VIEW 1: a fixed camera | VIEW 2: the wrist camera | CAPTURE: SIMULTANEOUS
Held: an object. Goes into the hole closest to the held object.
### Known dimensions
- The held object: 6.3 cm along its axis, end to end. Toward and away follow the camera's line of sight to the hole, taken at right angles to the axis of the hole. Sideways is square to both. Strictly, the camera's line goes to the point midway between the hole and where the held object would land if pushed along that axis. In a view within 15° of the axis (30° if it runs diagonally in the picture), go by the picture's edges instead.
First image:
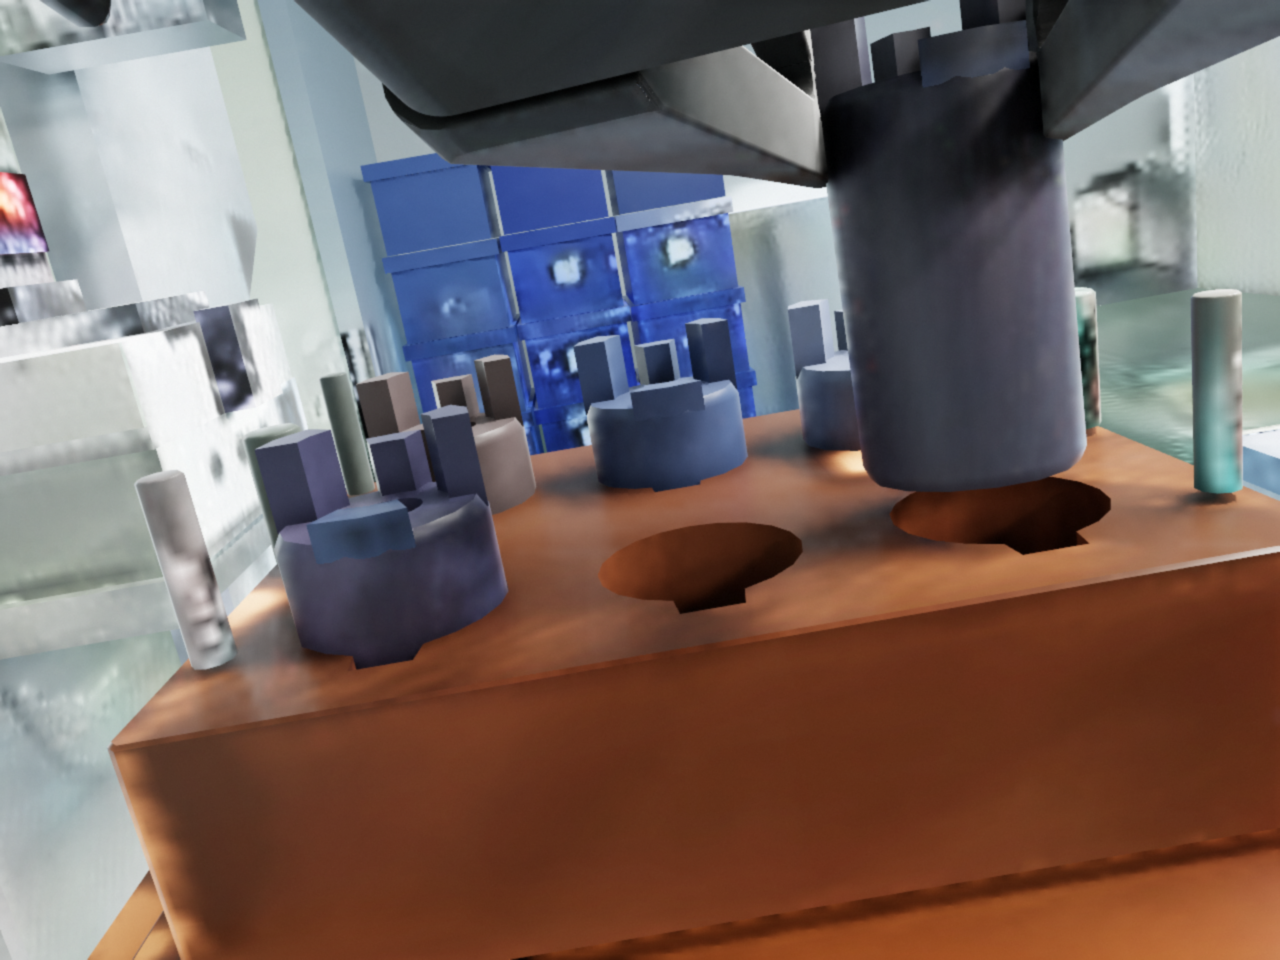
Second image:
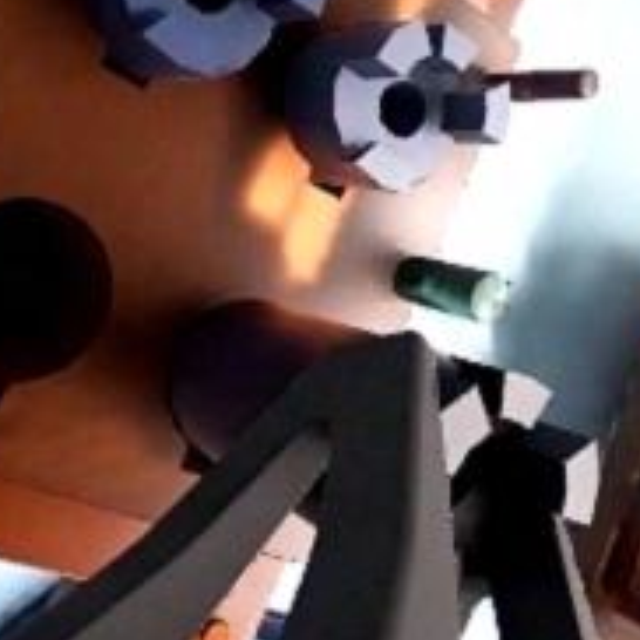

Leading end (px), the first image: (972, 464)
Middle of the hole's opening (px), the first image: (1005, 510)
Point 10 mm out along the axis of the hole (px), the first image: (1000, 441)
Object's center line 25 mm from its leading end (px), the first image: (953, 285)
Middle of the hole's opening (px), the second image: (238, 390)
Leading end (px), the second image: (247, 380)
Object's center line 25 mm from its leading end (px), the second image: (325, 416)
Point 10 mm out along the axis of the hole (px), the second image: (264, 405)
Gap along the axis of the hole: 6.6 mm
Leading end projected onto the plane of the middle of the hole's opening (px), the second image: (230, 371)
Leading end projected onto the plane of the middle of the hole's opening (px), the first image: (975, 508)

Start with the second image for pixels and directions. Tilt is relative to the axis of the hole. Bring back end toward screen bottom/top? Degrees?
Toward screen bottom, 2.4°

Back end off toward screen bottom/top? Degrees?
Toward screen top, 2.4°

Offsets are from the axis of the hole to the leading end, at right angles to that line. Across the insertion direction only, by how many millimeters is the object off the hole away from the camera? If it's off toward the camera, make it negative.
-3.5 mm
